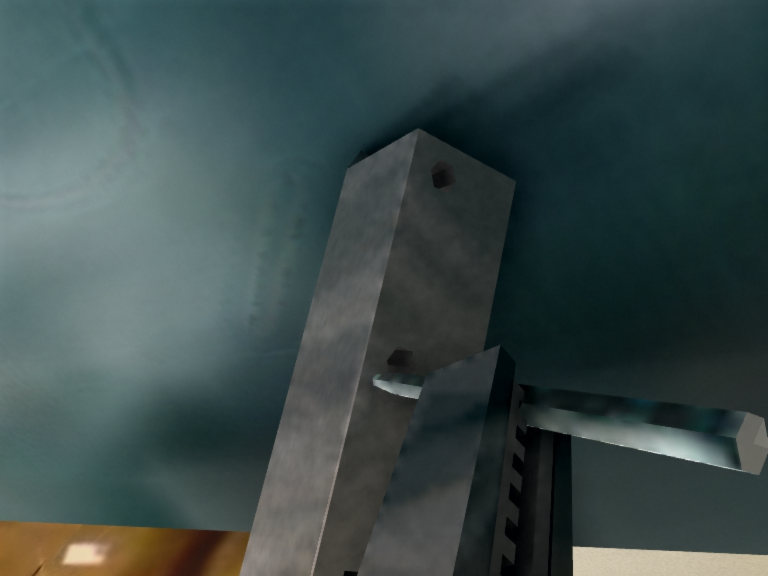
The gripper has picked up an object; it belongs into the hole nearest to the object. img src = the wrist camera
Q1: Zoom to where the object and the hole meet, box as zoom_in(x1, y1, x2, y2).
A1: zoom_in(300, 300, 460, 460)
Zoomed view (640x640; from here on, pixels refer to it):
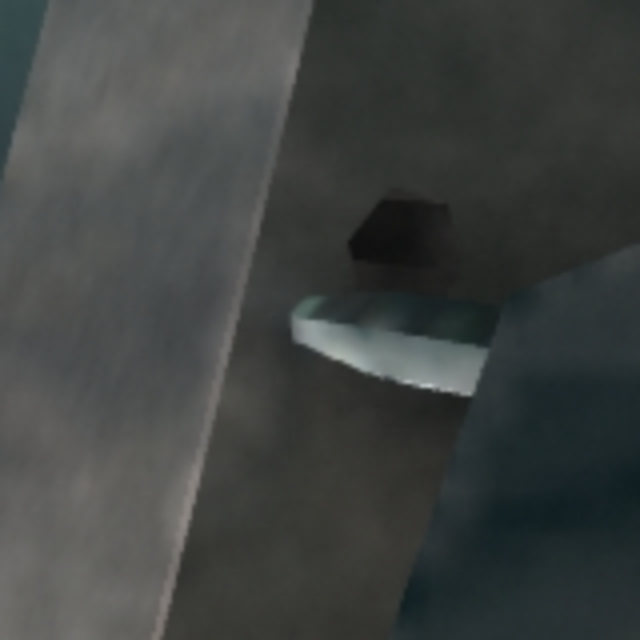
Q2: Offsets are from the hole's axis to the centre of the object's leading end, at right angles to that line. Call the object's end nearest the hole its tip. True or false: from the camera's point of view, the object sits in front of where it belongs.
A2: True
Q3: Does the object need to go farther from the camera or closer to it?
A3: Farther from the camera, by 6 mm.
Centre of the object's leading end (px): x=309, y=322
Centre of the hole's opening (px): x=406, y=257
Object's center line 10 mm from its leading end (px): x=420, y=340
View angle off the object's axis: 30°
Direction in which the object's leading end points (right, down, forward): [-0.51, 0.07, 0.86]
